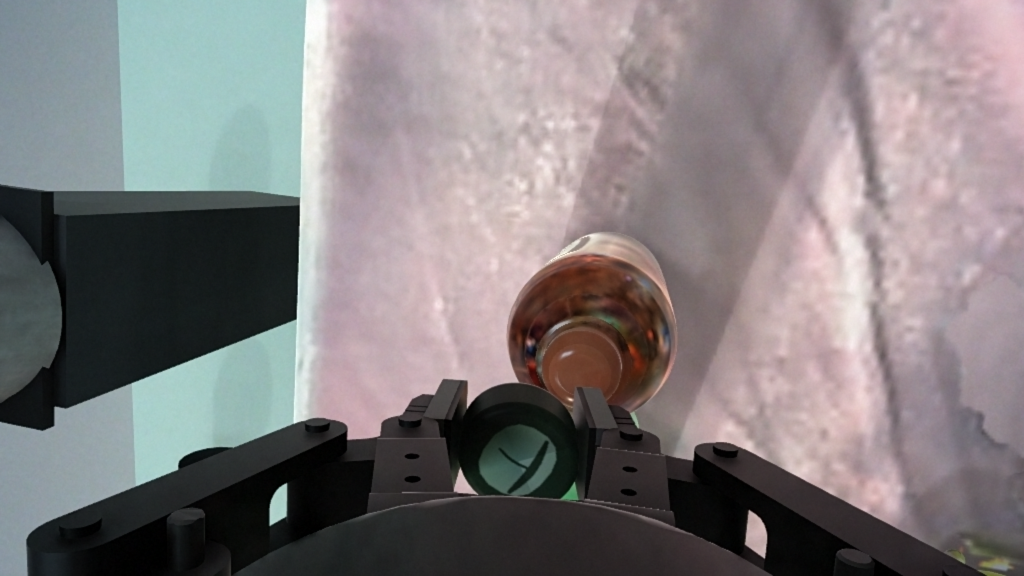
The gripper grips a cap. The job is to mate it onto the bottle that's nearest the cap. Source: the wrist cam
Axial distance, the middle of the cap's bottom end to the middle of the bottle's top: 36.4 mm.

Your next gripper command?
Swing the cap's back end 10° to the left and 3° toward the viewer, pivoting on its leading end. Move the cap 11 mm to the right and 10 mm toward the viewer. Then guide it straight on.
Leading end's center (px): [518, 431]
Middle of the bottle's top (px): [579, 375]
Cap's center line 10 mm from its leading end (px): [517, 449]
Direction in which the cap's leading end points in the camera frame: [0.04, -0.24, 0.97]
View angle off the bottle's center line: 17°
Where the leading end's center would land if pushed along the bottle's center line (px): [537, 390]
